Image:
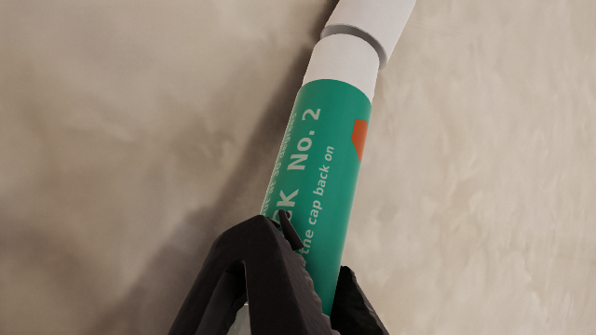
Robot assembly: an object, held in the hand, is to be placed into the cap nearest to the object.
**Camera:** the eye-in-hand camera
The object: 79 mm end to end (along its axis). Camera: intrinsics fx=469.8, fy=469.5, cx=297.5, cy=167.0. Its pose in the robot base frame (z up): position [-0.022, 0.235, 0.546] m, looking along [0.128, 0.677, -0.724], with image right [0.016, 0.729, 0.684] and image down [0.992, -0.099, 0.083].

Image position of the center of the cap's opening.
[353, 49]
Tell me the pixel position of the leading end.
[345, 59]
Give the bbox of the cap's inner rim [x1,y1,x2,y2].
[321, 24, 385, 72]
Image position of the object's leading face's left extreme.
[314, 47]
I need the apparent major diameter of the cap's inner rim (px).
68 px
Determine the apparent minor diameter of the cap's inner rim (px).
39 px
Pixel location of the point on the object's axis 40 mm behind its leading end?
[312, 188]
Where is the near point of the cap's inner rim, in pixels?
[363, 30]
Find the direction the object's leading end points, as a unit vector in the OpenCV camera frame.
[0.24, -0.84, 0.49]
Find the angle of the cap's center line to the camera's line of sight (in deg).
56°
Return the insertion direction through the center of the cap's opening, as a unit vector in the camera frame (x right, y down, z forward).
[0.44, -0.84, 0.31]
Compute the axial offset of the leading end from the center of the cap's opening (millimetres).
3.7 mm
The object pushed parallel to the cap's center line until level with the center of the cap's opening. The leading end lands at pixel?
[351, 48]
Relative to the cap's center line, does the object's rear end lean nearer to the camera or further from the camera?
nearer
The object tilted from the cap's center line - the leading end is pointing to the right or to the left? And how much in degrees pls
left, 10°
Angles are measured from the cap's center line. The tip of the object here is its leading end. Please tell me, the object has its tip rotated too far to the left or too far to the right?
Too far to the left.
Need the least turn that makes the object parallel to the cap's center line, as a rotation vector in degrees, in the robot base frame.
[10, 12, 0]
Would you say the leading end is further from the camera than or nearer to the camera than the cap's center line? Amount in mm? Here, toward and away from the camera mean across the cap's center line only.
nearer, 0.2 mm
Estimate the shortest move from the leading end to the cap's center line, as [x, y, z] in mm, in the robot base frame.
[0.4, 0.5, 0.2]
